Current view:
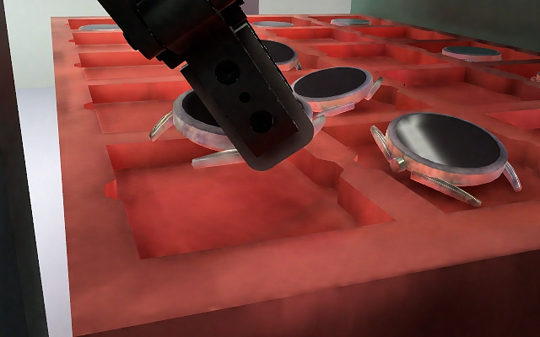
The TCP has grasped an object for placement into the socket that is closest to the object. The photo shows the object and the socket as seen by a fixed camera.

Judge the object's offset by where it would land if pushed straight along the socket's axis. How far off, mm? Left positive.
-4.0 mm
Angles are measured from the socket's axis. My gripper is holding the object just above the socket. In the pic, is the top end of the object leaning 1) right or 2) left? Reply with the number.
1
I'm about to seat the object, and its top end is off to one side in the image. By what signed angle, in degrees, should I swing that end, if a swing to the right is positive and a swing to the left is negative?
-2°
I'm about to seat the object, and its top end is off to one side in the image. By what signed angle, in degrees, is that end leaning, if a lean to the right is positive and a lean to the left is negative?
2°
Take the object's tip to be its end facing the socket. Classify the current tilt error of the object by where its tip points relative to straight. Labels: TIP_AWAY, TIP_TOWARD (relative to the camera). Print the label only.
TIP_AWAY
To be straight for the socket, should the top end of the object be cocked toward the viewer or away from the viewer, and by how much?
Away from the viewer, 8°
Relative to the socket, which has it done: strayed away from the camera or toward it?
away
